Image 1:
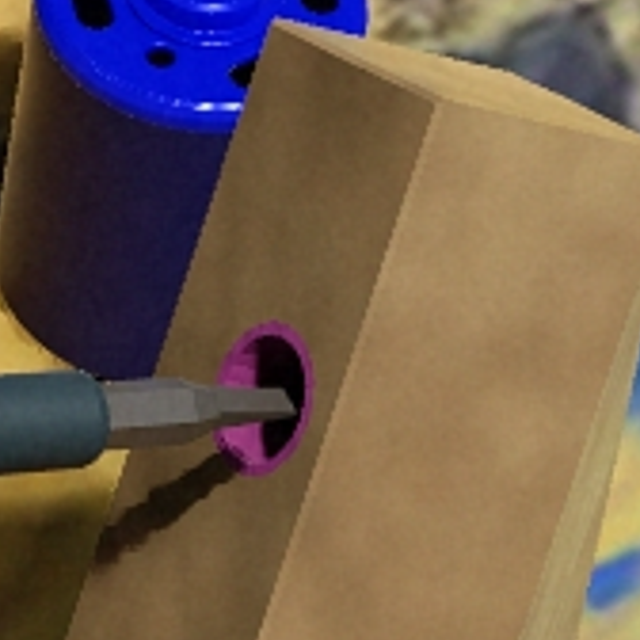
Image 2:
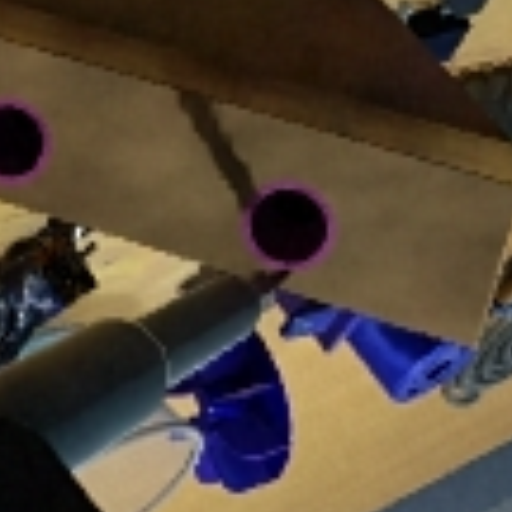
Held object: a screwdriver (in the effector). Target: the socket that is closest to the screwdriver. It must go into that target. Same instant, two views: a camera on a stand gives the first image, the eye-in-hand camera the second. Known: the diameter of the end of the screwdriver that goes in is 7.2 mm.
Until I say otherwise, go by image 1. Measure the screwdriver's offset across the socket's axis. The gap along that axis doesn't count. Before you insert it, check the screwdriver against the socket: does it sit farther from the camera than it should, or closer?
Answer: Closer
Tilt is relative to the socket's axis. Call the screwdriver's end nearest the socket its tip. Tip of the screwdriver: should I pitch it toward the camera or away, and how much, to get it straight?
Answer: Away, 4.2°
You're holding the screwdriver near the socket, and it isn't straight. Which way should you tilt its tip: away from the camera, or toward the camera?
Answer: away
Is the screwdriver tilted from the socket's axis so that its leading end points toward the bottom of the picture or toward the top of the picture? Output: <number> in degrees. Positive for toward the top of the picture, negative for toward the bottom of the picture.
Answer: 13.6
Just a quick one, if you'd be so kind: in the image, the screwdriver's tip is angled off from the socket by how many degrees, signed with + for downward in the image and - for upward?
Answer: -13.6°
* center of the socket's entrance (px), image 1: (262, 399)
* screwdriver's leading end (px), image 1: (288, 402)
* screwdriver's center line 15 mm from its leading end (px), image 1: (115, 415)
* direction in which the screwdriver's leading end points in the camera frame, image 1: [0.84, -0.05, 0.54]
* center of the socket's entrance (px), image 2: (288, 226)
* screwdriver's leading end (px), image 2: (284, 275)
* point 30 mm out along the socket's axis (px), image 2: (260, 303)
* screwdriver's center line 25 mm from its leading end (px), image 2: (208, 319)
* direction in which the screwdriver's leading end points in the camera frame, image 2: [0.47, -0.03, 0.88]
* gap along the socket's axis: 2.1 mm
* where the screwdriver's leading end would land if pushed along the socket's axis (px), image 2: (286, 270)
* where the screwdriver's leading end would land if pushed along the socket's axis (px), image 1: (311, 406)
